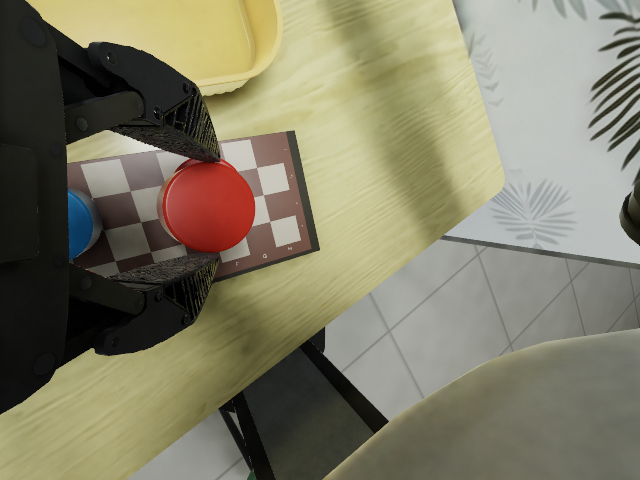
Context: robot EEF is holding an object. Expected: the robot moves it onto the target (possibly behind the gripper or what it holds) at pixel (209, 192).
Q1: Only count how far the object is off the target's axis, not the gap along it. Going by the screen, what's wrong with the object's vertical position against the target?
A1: It's low
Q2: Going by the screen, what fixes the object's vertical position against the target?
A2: Bring it higher
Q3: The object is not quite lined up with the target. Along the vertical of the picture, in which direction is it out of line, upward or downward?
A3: Downward
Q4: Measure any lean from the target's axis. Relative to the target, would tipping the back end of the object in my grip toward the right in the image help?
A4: No
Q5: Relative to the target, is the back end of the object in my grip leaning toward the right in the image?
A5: Yes
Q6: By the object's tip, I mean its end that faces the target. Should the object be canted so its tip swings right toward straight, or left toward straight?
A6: Right
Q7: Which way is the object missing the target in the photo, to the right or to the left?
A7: It's missing it to the left.
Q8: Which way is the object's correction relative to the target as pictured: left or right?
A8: Right
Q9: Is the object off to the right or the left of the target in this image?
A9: The left
